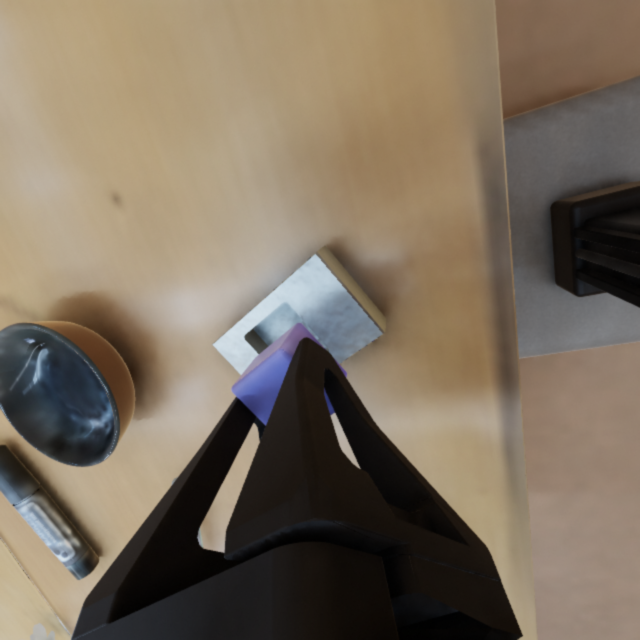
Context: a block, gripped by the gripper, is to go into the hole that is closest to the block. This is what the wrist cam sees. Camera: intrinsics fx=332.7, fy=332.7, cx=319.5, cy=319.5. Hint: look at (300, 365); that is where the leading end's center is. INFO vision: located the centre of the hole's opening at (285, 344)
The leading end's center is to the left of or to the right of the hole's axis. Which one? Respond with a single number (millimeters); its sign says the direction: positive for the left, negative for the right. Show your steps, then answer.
Leading end at (300, 365), hole at (285, 344)
Gap along the axis ≈ 15.8 mm
Pushed straight in, it lands at (309, 349)
Its miss has a component of 23.6 px to the right
Scale that way ≈ 2.06 px/mm
Offset = 23.6 / 2.06 = 11.5 mm
Answer: -11.5

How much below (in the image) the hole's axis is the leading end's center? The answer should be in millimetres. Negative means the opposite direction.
1.4

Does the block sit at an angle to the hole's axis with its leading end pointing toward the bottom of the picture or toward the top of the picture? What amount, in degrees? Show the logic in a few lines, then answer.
Leading end at (300, 365)
10 mm back along its center line: (294, 377)
If it were straight, that would be at (294, 377)
The difference has a component of 0.0 px toward the bottom of the picture
At about 2.2 px/mm, that's 0.0 / 2.2 = 0.0 mm
Its tail end leans asin(0.0 / 10) = 0° that way
Answer: 0 deg

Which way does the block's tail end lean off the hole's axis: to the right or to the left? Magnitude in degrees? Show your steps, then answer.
Leading end at (300, 365)
10 mm back along its center line: (294, 377)
If it were straight, that would be at (294, 377)
The difference has a component of 0.4 px to the right
At about 2.44 px/mm, that's 0.4 / 2.44 = 0.2 mm
Its tail end leans asin(0.2 / 10) = 1° that way, so its leading end points to the left
Answer: right, 1 deg

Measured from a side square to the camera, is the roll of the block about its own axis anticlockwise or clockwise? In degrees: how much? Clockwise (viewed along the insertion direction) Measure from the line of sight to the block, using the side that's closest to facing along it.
clockwise, 23 deg

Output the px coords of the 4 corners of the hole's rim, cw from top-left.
(242, 336), (285, 300), (331, 352), (286, 384)

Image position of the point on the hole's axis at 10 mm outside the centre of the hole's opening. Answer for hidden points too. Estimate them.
(279, 353)
